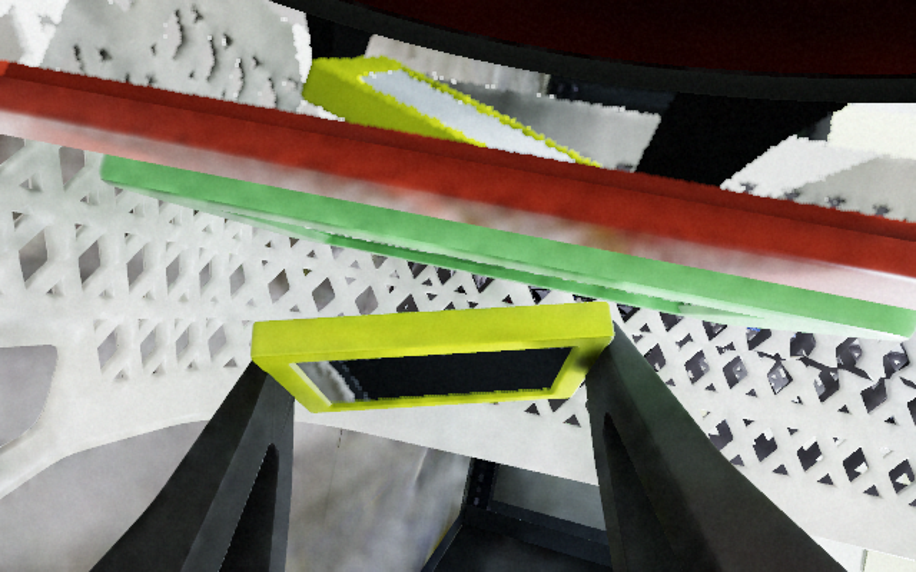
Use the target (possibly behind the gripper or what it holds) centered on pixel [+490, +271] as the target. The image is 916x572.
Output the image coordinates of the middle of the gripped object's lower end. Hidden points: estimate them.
(436, 349)
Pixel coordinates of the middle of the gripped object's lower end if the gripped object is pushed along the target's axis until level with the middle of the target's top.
(453, 264)
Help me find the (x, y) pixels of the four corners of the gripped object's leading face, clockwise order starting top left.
(249, 320), (611, 299), (568, 370), (310, 385)
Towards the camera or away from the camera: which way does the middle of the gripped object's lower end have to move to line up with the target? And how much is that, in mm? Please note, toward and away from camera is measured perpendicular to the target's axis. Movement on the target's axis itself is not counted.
Can't tell exactly from this view: somewhere between 18.0 mm towards and 4.0 mm away. I'd look again from closer, or from another side.
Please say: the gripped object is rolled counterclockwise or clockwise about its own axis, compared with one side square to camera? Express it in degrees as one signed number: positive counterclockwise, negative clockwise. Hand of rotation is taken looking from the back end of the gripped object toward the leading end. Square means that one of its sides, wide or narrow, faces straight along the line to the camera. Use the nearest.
1
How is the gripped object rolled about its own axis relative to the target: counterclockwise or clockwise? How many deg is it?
clockwise, 5°
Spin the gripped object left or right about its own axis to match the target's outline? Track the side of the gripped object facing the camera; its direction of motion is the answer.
left
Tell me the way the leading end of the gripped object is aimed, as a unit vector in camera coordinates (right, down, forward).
[-0.06, -0.92, 0.39]
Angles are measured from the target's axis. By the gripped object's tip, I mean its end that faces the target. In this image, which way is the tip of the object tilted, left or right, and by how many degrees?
Left, 14 degrees
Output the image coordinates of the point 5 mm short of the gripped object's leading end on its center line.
(437, 376)
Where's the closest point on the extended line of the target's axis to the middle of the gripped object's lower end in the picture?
(472, 357)
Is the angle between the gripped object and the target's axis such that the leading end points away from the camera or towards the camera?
away
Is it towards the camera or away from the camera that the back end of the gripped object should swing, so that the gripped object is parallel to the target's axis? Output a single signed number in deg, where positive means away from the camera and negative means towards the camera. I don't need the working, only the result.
23
